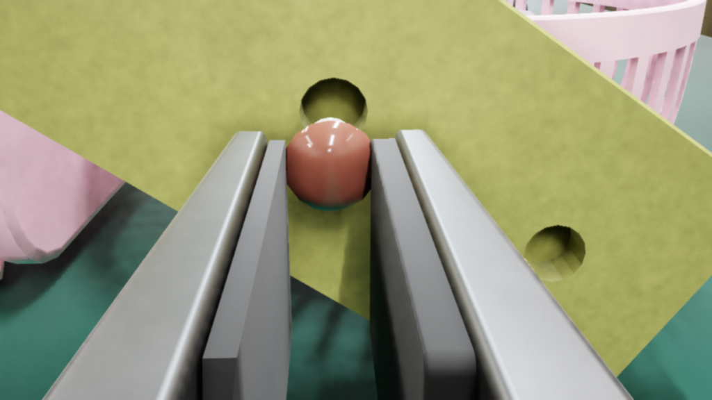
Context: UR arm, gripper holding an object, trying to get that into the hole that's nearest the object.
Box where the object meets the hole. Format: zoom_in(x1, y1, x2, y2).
zoom_in(230, 50, 400, 220)
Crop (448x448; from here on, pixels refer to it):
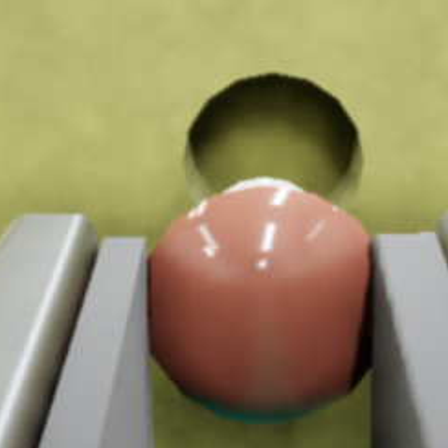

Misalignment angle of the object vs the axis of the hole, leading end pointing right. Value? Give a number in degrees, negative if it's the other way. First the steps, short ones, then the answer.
Leading end at [264, 237]
10 mm back along its center line: [266, 313]
If it were straight, that would be at [264, 293]
The difference has a component of 1.3 px right
At about 20.59 px/mm, that's 1.3 / 20.59 = 0.1 mm
Its rear end leans asin(0.1 / 10) = 1° that way, so its leading end points left
Final answer: -1

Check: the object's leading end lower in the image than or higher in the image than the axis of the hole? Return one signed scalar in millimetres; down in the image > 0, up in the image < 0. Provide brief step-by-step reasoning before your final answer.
Leading end at [264, 237], hole at [273, 162]
Gap along the axis ≈ 5.7 mm
Pushed straight in, it lands at [264, 209]
Its miss has a component of 46.6 px down in the image
Scale that way ≈ 17.26 px/mm
Offset = 46.6 / 17.26 = 2.7 mm
Final answer: +2.7
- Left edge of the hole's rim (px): [182, 163]
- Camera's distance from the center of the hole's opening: 10.2 cm
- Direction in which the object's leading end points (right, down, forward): [-0.04, -0.45, 0.89]
